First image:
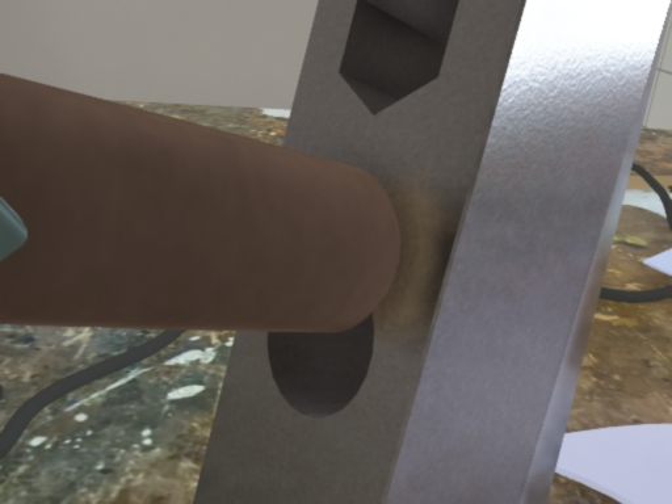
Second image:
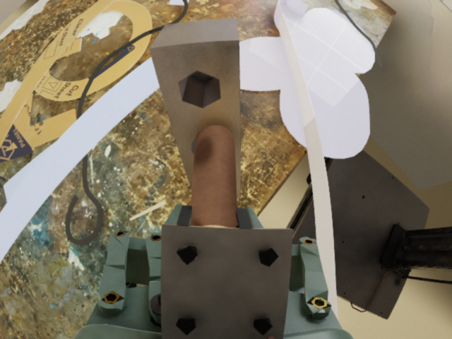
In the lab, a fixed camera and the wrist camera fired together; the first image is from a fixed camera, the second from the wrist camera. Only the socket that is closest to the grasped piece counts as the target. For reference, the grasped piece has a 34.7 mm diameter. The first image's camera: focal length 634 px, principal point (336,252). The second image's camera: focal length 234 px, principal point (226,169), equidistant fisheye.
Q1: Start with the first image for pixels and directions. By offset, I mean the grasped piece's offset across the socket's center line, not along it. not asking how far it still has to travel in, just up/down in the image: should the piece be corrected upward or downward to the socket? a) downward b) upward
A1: a

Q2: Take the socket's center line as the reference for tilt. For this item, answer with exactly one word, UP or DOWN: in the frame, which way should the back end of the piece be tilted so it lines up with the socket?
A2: UP

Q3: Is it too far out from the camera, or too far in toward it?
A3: Too far in toward the camera, 12.5 mm.

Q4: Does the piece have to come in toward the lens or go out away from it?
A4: out

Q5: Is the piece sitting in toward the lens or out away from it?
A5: in
